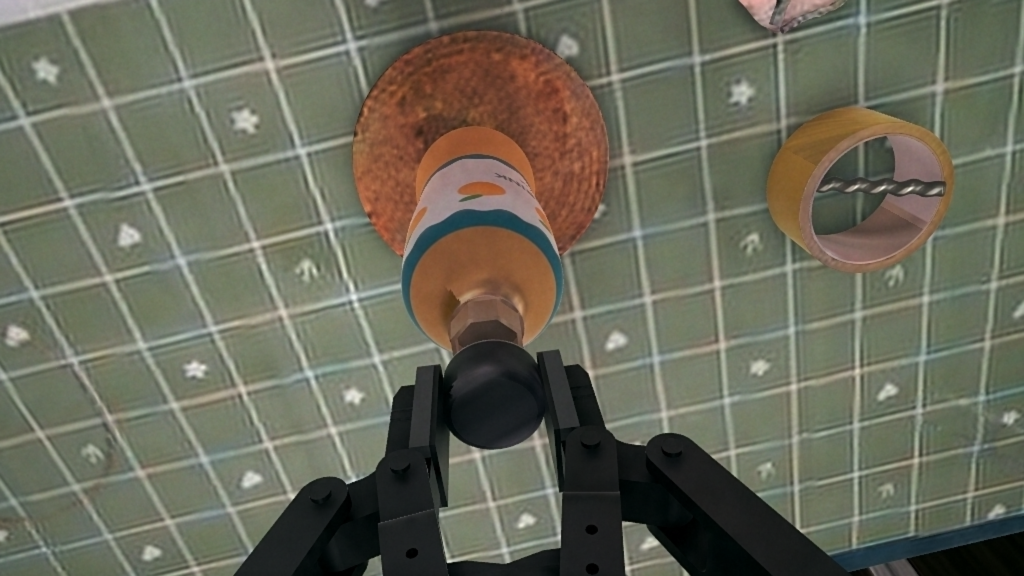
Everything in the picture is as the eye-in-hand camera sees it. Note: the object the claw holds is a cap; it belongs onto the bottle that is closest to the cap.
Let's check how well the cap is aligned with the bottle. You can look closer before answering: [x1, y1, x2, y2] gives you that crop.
[420, 310, 570, 460]
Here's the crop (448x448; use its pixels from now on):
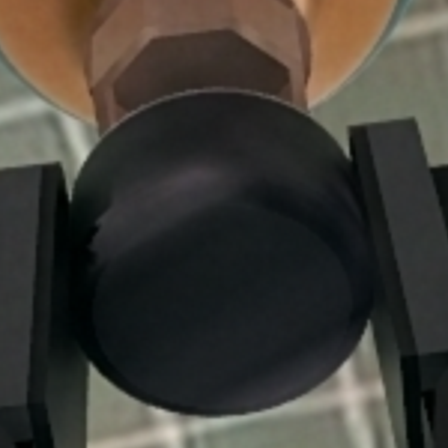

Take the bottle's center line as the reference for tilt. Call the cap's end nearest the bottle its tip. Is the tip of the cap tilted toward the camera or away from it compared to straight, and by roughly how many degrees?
Toward the camera, 4°

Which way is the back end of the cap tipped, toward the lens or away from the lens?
Away from the lens

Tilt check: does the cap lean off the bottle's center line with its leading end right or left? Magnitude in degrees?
0°

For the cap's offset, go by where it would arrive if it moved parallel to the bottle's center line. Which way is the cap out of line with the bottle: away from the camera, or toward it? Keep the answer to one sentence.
It is out of line away from the camera.

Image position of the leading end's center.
(214, 199)

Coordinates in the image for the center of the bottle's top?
(203, 114)

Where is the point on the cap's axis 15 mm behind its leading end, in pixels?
(221, 293)

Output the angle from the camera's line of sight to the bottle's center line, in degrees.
31°

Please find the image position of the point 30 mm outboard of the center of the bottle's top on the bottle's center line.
(216, 274)

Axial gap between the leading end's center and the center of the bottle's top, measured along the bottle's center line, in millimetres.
12 mm

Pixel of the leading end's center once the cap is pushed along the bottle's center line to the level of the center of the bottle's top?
(209, 137)

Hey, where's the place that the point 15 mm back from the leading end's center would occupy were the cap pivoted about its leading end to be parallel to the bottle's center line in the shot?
(221, 284)
